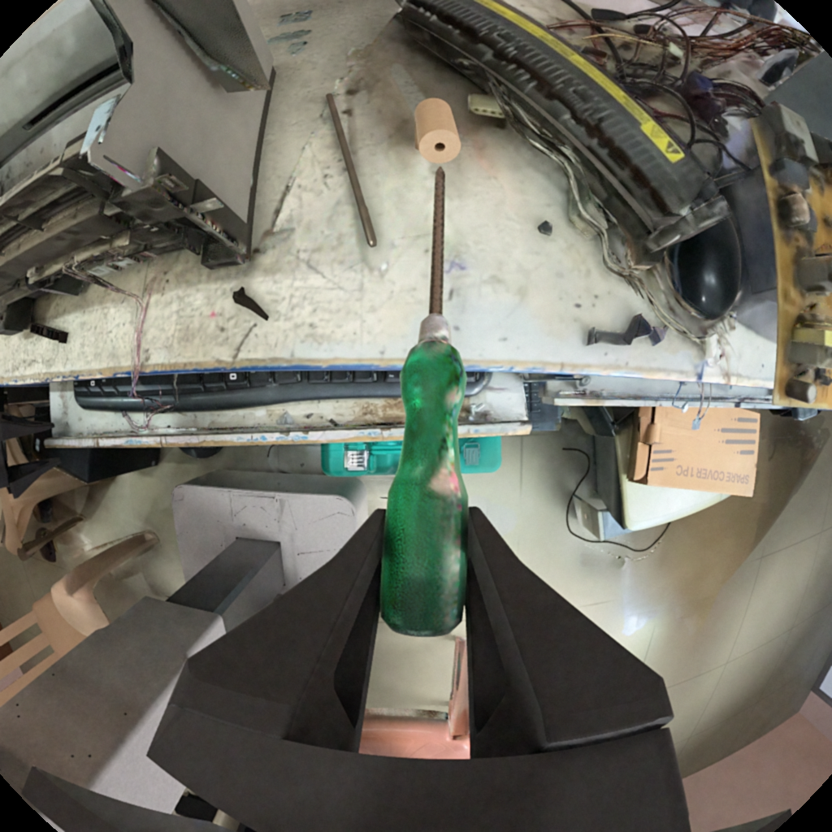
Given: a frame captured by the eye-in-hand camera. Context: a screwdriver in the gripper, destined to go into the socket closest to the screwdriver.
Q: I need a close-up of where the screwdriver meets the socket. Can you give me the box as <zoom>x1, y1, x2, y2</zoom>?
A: <zoom>390, 120, 490, 220</zoom>
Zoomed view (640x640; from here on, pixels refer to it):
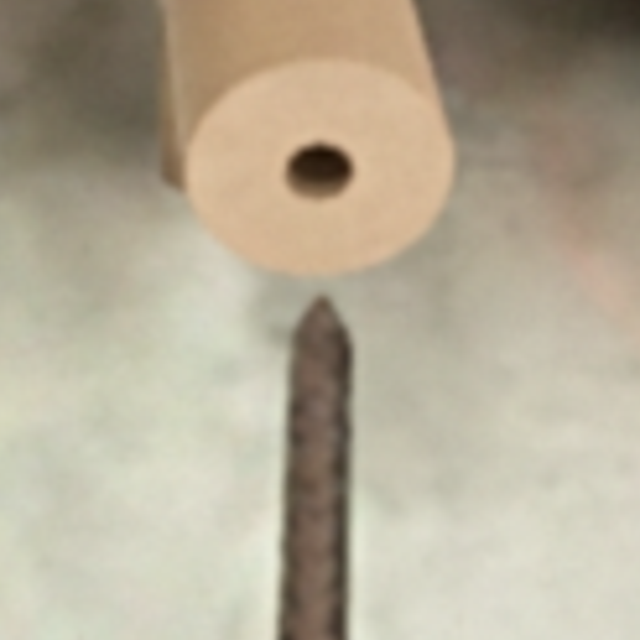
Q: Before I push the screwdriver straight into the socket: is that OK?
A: No. Swing the screwdriver's tail end 6° to the right, pivoting on its leading end. Shift the screwdriver 2 mm to the right and 1 mm further from the camera. Then slide it straight in.
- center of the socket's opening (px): [319, 171]
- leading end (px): [321, 302]
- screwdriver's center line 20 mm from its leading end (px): [317, 455]
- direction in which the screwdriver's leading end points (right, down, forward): [0.05, -0.95, 0.31]
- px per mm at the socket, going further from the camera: 9.8
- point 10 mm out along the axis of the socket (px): [330, 231]
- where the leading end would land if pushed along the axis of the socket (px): [297, 167]
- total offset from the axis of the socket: 2 mm
